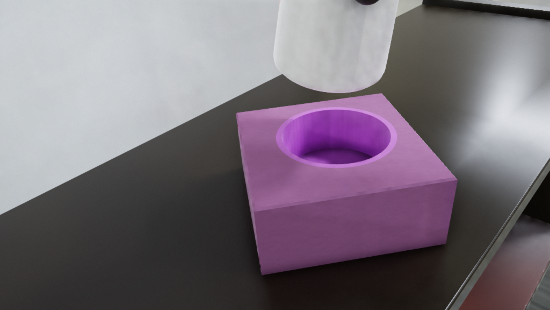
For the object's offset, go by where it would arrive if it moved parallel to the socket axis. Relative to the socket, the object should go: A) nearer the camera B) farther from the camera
A
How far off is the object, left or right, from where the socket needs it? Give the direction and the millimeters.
2.3 mm left
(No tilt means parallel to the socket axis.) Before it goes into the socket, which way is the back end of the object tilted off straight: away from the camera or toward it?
The back end is tilted 8° toward the camera.
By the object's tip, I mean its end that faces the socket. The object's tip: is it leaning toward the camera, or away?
away
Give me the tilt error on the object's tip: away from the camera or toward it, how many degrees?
Away from the camera, 8°
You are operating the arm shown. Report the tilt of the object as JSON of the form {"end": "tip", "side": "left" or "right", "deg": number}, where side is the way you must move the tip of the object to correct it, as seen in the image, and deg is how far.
{"end": "tip", "side": "right", "deg": 9}
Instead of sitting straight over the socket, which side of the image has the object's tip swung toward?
Left
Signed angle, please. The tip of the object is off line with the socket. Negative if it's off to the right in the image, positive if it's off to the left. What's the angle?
9°
